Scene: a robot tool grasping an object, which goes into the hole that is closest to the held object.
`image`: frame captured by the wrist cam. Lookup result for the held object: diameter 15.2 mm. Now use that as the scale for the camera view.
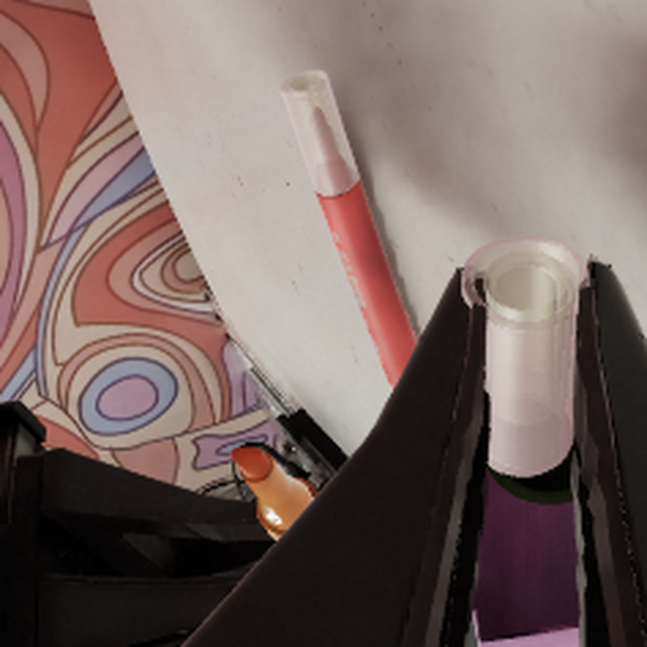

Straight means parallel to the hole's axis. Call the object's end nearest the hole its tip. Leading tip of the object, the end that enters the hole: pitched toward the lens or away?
Toward the lens
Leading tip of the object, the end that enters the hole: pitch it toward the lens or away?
Away
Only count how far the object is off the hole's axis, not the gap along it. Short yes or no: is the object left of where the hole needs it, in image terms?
Yes
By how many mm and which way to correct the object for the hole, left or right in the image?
4 mm right
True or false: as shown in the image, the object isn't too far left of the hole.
False
